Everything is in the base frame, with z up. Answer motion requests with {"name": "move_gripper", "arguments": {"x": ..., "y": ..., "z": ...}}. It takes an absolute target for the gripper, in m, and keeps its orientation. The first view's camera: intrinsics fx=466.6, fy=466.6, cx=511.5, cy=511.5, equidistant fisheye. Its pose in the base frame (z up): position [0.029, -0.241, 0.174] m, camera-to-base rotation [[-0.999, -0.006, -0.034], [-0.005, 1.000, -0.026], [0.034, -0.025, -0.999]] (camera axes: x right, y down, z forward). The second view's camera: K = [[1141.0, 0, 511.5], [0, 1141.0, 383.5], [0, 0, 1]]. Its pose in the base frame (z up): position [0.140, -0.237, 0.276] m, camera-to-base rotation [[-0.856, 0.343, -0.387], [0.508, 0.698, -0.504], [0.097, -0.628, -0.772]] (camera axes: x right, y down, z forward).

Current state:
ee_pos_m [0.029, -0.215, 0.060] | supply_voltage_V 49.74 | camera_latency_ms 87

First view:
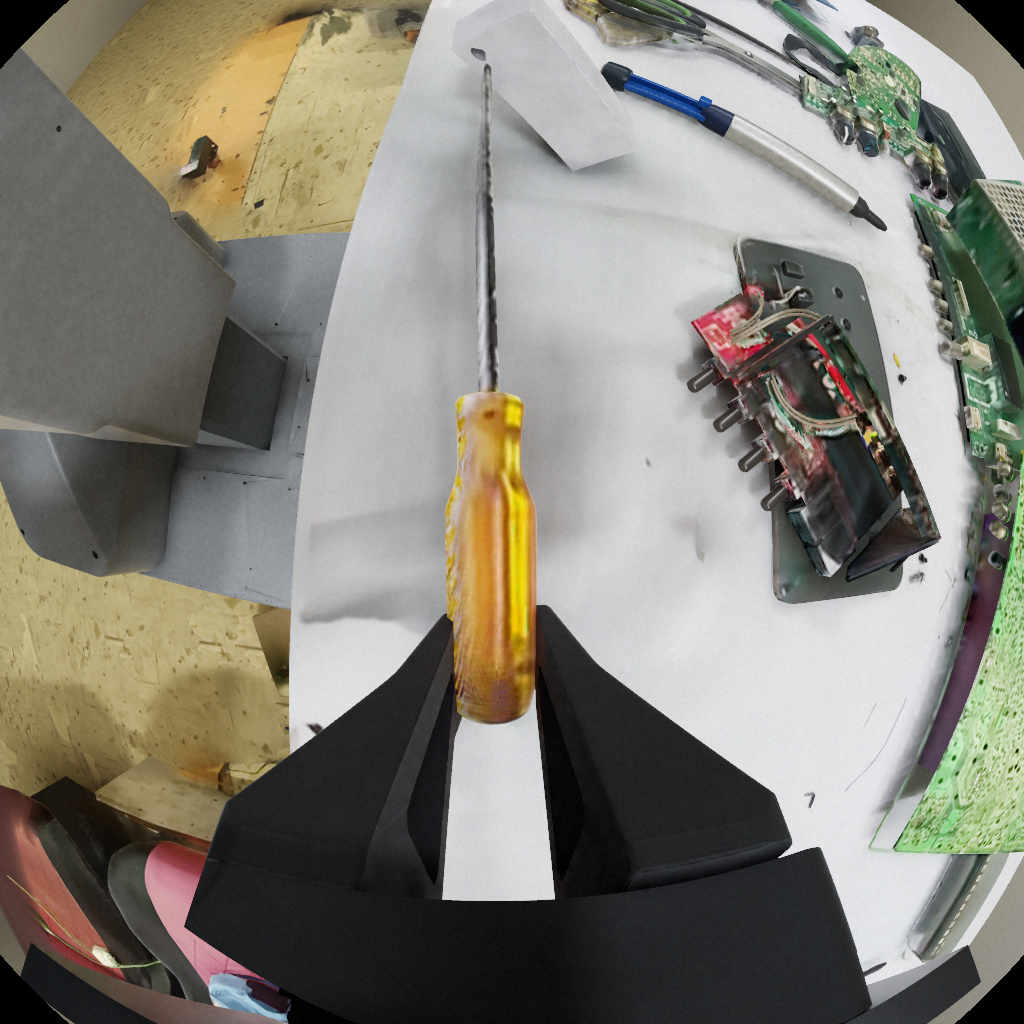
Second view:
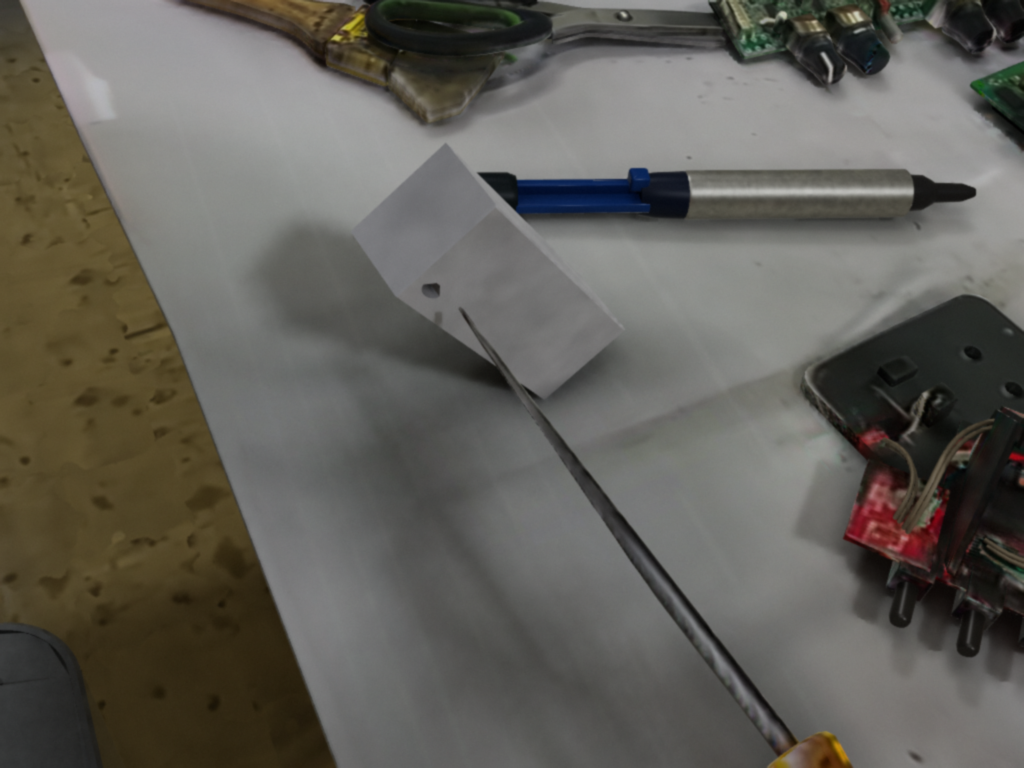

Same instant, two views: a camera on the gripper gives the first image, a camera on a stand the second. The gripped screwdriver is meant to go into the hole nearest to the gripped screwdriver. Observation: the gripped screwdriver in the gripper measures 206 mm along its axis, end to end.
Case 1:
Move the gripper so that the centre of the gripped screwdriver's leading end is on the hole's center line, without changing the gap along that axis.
{"name": "move_gripper", "arguments": {"x": 0.032, "y": -0.215, "z": 0.060}}
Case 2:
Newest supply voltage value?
49.74 V
